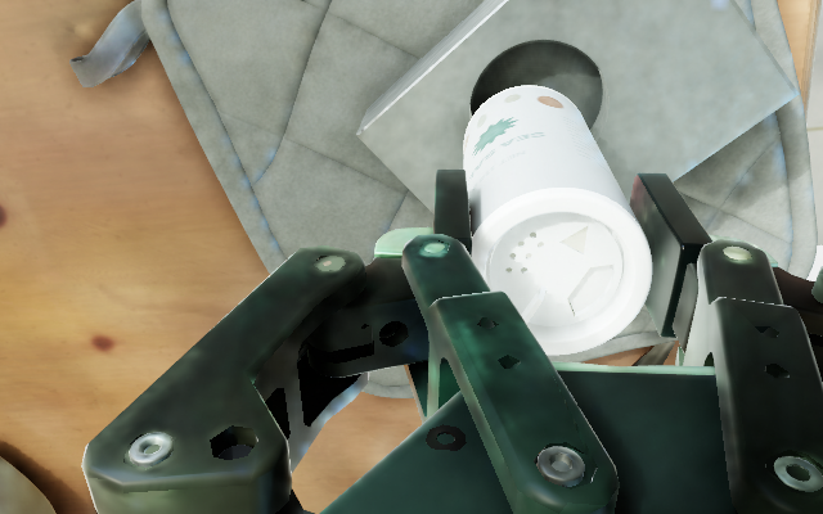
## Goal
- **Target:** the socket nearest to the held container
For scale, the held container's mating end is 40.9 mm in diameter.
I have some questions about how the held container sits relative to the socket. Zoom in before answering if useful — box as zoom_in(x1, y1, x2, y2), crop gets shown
zoom_in(360, 0, 730, 370)
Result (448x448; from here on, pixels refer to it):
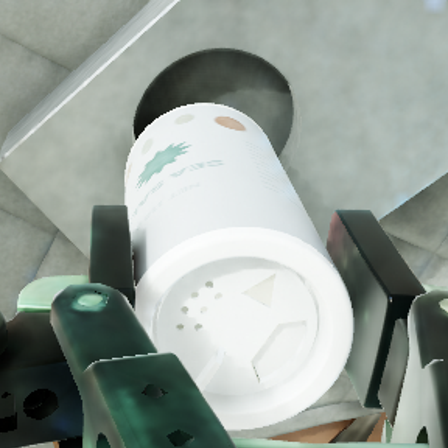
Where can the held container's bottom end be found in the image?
(199, 176)
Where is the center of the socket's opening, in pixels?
(215, 133)
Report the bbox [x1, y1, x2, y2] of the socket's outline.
[132, 47, 300, 211]
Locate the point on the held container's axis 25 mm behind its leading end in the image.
(207, 210)
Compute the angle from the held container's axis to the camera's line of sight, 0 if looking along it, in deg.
20
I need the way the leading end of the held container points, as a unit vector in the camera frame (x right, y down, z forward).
[0.07, -0.47, 0.88]
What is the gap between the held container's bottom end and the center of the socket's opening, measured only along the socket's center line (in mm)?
3.5
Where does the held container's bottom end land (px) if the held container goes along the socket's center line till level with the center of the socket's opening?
(199, 172)
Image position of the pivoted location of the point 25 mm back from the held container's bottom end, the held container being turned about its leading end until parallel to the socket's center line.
(206, 212)
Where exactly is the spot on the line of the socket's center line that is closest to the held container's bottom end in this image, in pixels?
(216, 137)
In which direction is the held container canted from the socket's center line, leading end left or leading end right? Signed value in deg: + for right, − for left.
-1
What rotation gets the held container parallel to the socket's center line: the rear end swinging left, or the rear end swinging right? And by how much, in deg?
1° left
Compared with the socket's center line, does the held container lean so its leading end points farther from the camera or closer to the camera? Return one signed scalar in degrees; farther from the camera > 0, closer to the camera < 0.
1
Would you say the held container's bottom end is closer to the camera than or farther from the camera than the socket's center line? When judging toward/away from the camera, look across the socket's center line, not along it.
Farther
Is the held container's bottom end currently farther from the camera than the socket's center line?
Yes
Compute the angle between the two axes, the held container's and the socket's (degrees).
1
